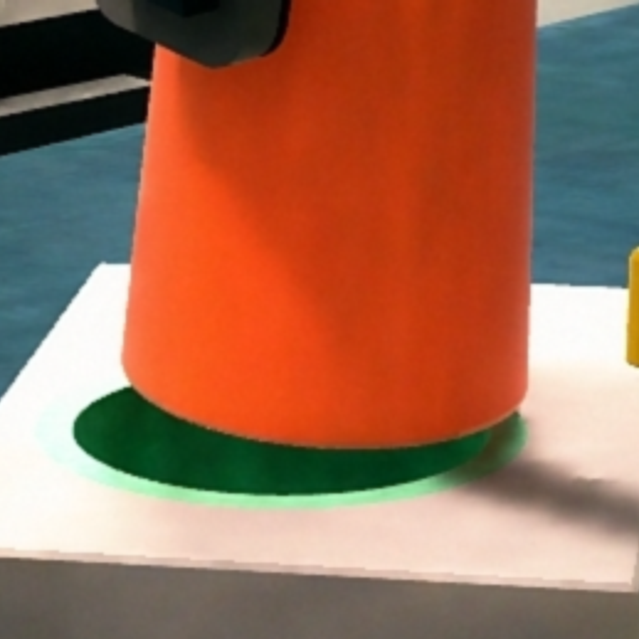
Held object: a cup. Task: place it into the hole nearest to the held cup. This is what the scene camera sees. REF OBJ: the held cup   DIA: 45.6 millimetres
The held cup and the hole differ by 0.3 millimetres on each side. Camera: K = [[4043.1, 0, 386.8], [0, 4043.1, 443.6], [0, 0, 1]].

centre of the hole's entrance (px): (281, 427)
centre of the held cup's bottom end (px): (324, 373)
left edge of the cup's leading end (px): (120, 361)
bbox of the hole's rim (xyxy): [73, 366, 490, 495]
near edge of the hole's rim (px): (280, 495)
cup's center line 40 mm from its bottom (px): (348, 29)
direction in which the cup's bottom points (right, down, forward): [-0.07, 0.93, 0.37]
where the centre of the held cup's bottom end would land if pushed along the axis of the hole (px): (324, 412)
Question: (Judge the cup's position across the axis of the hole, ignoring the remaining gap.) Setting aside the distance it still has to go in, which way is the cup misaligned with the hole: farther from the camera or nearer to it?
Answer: Farther
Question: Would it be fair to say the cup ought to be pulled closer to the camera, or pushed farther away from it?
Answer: pulled
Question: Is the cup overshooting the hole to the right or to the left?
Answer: right
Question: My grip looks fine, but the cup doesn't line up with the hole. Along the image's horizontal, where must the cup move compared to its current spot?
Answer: To the left of it.
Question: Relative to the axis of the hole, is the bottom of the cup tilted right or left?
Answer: left
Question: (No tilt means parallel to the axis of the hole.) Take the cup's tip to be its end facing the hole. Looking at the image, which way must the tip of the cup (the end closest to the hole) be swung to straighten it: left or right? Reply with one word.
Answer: right
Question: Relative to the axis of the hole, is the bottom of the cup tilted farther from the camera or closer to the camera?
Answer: farther
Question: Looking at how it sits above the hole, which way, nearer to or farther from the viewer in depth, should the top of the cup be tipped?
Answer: Away from the viewer
